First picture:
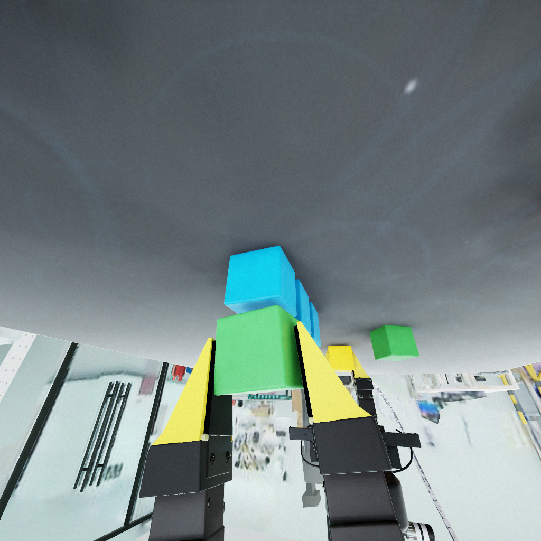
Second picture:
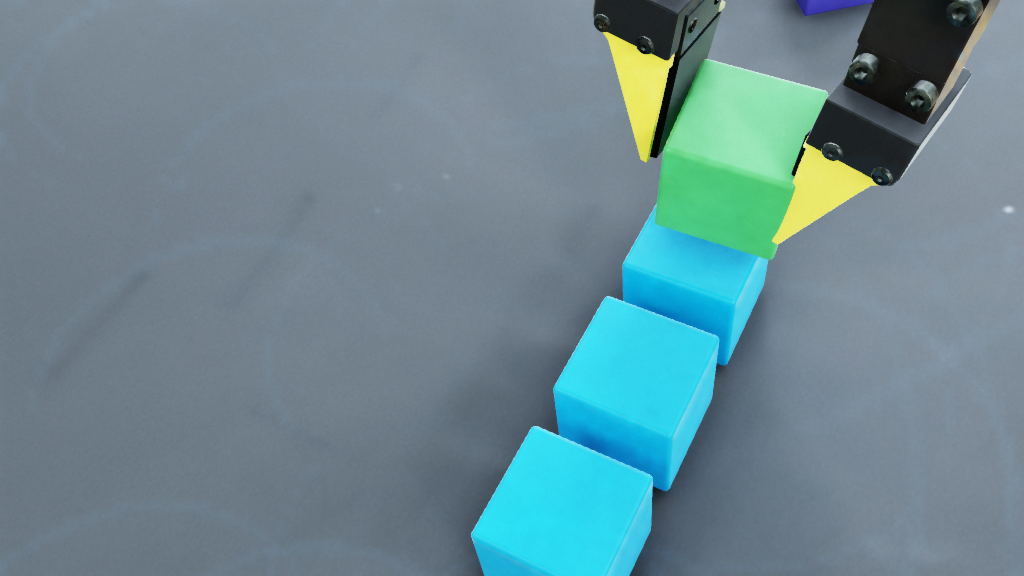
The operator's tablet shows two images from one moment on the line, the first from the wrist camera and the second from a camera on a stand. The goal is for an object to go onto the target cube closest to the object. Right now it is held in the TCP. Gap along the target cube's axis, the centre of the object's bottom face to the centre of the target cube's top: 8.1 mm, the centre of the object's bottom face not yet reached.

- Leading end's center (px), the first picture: (261, 320)
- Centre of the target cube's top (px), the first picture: (262, 311)
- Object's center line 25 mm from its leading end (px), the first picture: (264, 378)
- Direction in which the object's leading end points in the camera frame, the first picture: [-0.08, -0.87, 0.49]
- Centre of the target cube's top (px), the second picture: (699, 240)
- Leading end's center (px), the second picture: (729, 197)
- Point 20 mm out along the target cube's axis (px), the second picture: (703, 188)
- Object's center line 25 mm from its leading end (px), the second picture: (744, 132)
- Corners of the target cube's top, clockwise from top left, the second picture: (667, 181), (777, 215), (735, 305), (620, 264)
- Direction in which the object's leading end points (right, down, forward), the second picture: [0.05, 0.52, 0.86]
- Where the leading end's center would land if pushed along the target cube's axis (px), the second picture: (727, 218)
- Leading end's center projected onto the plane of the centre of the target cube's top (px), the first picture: (262, 304)

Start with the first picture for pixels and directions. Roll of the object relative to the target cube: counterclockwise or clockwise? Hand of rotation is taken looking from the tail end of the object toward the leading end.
Counterclockwise

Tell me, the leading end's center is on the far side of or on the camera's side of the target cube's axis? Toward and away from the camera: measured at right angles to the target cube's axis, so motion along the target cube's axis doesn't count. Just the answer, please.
Camera's side

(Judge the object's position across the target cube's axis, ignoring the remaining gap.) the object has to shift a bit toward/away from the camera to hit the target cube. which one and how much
away, 10.3 mm

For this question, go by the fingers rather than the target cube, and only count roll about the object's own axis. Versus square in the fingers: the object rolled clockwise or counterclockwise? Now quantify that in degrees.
Counterclockwise, 12.3°

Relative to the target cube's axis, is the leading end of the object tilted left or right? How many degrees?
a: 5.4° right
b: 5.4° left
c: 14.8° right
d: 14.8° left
b

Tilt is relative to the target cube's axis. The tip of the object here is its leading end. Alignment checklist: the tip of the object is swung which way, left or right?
left

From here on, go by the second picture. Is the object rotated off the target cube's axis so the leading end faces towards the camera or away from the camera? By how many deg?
Away, 4.1°

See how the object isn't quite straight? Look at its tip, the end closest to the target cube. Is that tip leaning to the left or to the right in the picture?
Left

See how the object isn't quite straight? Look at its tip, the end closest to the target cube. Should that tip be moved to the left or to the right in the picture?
Right
